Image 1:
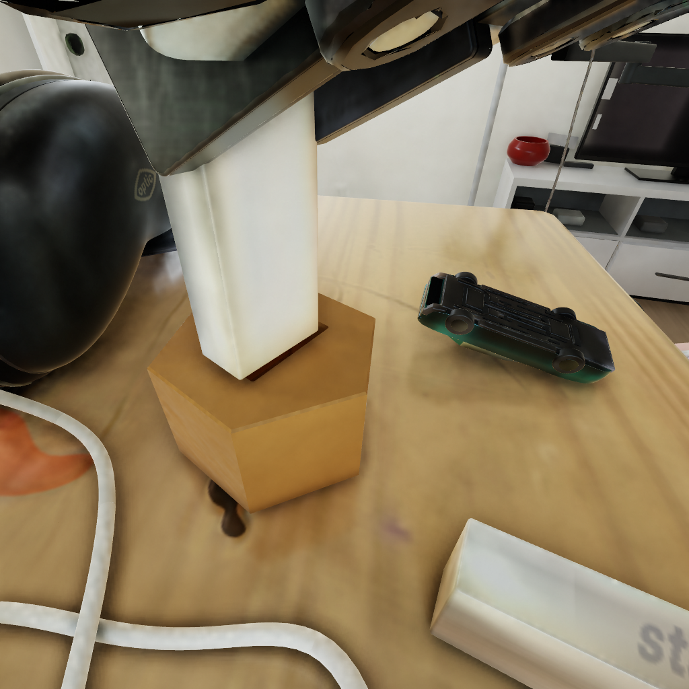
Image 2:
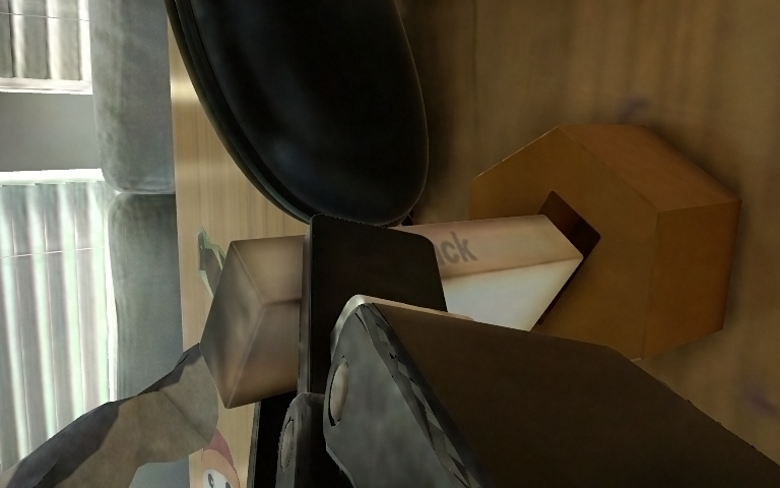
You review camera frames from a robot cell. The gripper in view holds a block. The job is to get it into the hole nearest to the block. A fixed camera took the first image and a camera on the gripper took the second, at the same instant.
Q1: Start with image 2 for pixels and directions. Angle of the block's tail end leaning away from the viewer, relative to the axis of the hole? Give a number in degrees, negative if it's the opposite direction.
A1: 0
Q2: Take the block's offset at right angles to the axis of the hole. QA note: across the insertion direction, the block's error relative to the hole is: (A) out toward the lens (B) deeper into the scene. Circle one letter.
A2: B
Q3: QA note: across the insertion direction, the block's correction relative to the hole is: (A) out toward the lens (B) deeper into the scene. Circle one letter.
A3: A
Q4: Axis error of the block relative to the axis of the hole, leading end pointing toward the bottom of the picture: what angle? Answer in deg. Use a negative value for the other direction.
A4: 1
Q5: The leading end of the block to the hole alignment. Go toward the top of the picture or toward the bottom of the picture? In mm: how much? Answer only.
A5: up, 3.3 mm
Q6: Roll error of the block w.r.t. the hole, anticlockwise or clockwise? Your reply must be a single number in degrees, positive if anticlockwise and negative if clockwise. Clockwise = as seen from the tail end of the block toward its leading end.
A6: -2
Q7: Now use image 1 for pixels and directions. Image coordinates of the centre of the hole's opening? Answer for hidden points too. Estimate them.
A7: (272, 339)
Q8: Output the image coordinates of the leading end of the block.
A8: (263, 342)
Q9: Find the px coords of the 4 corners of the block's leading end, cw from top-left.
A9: (201, 355), (281, 311), (319, 331), (240, 382)
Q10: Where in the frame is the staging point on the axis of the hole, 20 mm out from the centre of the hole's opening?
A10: (264, 271)
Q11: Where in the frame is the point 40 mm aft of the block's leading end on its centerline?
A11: (243, 173)
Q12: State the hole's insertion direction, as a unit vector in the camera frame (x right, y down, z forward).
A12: [-0.04, 0.78, 0.63]
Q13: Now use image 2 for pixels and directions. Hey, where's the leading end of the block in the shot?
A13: (535, 276)
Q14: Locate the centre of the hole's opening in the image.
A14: (545, 259)
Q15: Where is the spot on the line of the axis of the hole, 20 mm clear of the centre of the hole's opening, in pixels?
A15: (484, 271)
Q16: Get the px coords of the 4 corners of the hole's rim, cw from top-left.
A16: (551, 189), (601, 236), (540, 326), (498, 279)
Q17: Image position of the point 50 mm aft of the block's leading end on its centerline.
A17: (356, 306)
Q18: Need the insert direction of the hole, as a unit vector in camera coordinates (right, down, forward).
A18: [0.80, -0.11, 0.59]
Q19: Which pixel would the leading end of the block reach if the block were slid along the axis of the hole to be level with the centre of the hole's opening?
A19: (541, 275)
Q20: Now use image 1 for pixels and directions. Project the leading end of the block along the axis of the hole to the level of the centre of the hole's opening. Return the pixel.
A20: (264, 348)
